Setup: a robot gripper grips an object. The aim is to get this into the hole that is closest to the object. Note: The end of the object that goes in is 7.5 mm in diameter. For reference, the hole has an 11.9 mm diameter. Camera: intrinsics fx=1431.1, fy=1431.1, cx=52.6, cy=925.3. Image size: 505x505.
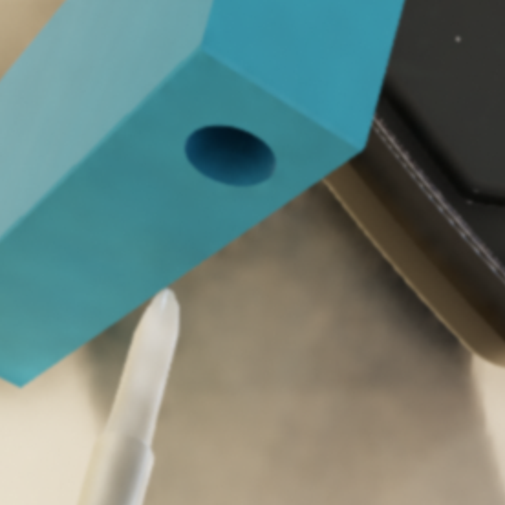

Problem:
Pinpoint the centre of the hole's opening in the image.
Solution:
(230, 156)

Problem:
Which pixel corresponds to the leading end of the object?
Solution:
(167, 291)

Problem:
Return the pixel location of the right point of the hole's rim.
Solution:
(275, 169)

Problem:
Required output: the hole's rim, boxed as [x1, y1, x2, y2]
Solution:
[184, 125, 275, 186]

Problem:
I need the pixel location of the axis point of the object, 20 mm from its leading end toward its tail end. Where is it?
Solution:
(128, 434)

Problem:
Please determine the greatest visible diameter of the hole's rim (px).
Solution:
93 px

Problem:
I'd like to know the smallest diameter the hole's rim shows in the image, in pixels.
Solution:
57 px

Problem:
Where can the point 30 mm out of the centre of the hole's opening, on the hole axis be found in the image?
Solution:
(168, 380)

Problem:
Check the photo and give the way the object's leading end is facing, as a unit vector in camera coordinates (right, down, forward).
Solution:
[0.25, -0.95, 0.20]

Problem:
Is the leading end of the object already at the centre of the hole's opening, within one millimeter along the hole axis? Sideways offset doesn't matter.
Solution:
no

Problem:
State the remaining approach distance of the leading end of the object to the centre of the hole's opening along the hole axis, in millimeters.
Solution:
21 mm

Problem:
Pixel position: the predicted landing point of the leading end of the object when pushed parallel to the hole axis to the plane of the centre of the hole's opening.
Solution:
(211, 134)

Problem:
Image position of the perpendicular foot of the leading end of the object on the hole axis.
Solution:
(188, 310)

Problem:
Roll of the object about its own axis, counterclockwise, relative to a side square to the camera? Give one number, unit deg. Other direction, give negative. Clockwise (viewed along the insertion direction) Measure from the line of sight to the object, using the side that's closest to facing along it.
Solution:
-11

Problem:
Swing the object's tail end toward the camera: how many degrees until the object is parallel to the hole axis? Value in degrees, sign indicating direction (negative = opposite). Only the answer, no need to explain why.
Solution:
-8

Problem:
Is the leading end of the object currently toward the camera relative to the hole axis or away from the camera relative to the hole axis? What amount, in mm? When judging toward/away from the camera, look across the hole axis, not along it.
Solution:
toward, 3 mm

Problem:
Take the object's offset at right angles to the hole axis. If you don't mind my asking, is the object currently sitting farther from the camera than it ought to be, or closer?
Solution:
closer
